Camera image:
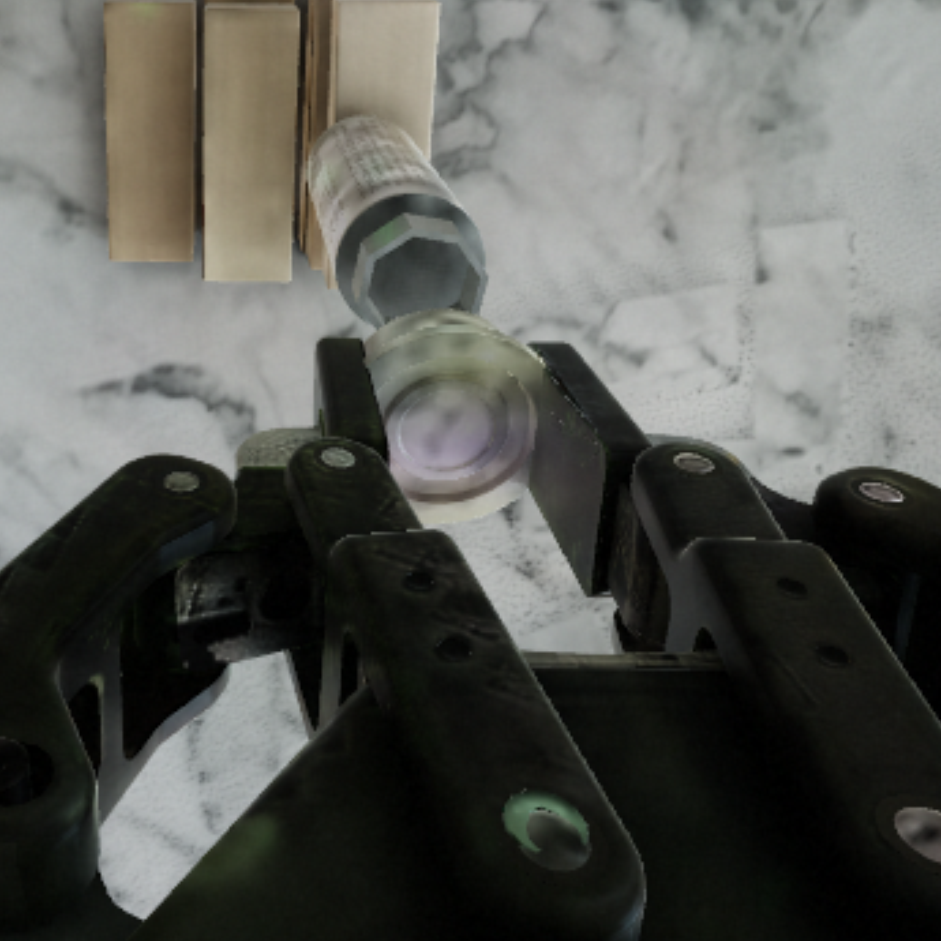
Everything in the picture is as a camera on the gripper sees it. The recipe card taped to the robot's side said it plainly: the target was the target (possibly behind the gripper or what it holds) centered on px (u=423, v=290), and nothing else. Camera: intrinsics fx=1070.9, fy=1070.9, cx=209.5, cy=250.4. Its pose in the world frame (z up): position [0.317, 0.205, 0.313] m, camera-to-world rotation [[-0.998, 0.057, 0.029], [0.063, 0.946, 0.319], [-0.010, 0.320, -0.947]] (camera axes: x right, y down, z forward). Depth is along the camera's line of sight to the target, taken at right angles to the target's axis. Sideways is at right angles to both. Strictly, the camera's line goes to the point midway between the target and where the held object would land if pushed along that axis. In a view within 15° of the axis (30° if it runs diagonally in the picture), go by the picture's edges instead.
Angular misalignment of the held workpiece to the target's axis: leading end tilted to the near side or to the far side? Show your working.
If it were straight, the held workpiece would be seen about 28° from end-on
It's seen about 35° from end-on
Its rear end leans 35 - 28 = 7° to the far side, so its leading end points to the near side
So: near side

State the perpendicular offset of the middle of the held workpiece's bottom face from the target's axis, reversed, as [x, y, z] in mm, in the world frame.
[-2.7, -7.2, 0.0]

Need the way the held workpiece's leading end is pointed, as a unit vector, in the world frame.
[-0.01, -0.14, -0.99]

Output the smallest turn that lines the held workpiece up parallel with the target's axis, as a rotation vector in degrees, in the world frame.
[8, -1, 0]

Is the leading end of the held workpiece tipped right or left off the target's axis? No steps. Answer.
right

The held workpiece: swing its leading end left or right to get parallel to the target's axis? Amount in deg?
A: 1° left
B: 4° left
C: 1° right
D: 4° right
B

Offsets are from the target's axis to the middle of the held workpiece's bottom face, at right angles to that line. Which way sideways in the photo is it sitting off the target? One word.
left

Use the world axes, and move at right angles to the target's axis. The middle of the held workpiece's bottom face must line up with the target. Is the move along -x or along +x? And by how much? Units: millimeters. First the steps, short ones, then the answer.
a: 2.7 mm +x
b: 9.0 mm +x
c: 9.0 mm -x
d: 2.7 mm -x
Move right ≈ 5.2 mm, along [-0.92, -0.38, 0.00]
Move to the far side ≈ -5.6 mm, along [-0.38, 0.92, 0.00]
x: 5.2 × -0.92 + -5.6 × -0.38 = -2.7 mm
So: d

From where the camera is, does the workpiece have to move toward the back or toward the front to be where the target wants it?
front

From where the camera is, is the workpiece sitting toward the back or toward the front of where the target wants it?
back
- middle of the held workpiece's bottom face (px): (432, 385)
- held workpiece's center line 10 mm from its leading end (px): (443, 421)
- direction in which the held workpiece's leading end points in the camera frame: [0.01, -0.45, 0.89]
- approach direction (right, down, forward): [0.01, -0.32, 0.95]
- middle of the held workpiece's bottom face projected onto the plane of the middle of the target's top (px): (408, 328)
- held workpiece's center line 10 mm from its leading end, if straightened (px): (444, 413)
